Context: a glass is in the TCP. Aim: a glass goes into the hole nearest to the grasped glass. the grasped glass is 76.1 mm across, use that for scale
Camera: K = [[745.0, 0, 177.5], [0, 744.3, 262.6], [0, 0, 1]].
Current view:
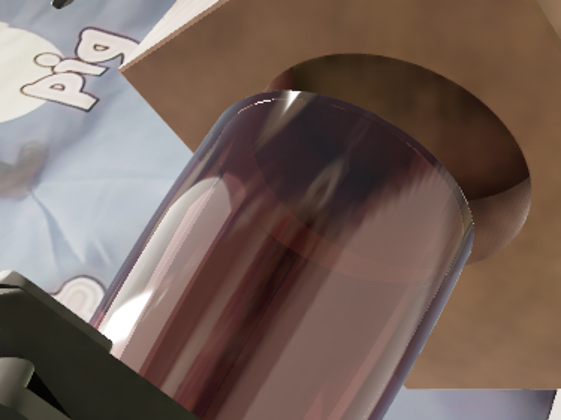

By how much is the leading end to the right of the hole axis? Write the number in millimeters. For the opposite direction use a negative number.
-7.7
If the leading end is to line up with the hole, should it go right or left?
Right
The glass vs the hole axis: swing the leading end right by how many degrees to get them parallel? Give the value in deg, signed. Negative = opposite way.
-1
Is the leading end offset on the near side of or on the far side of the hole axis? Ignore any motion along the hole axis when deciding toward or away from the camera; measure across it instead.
Far side
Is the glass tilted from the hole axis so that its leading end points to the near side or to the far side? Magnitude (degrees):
Near side, 4°
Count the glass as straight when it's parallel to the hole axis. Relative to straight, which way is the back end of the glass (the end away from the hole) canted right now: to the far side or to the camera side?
Far side
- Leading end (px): (332, 198)
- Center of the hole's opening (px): (378, 173)
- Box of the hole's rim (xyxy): [250, 53, 531, 269]
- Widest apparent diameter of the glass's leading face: 285 px
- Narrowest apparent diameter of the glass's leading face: 164 px
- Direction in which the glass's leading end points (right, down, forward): [0.51, -0.75, 0.41]
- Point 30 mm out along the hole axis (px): (336, 252)
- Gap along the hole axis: 12.5 mm
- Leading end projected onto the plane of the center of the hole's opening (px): (350, 168)
